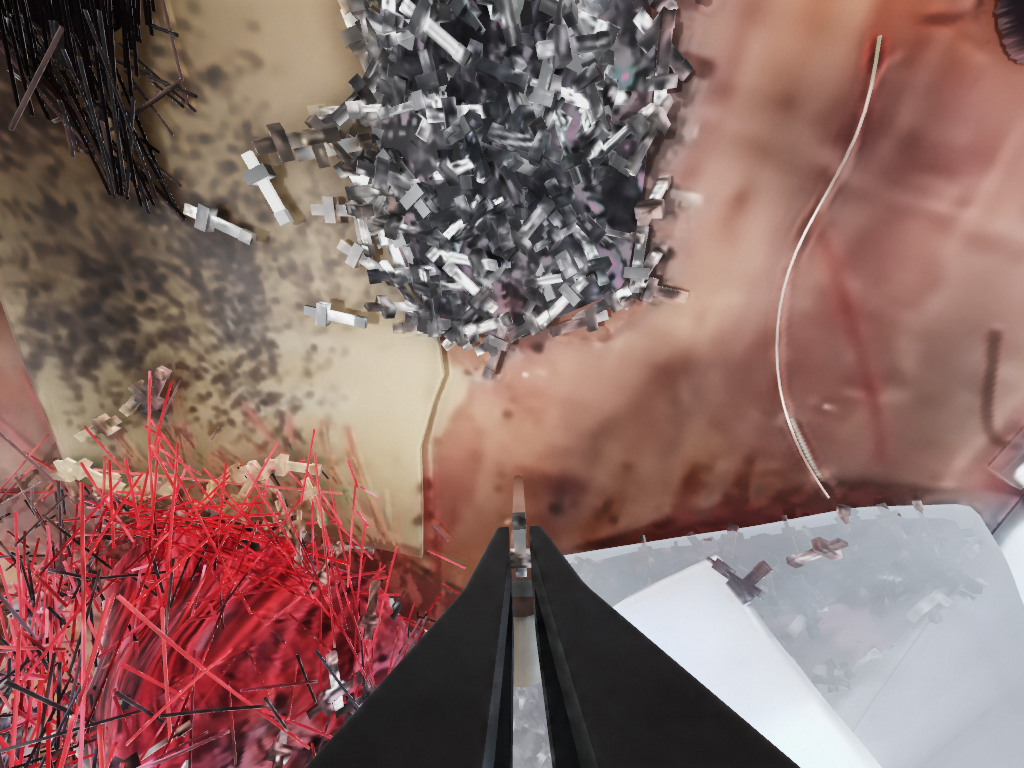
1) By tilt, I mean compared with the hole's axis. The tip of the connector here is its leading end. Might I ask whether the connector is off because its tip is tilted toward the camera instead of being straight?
Yes

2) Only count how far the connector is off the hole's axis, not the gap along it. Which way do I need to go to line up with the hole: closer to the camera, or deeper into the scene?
Closer to the camera.
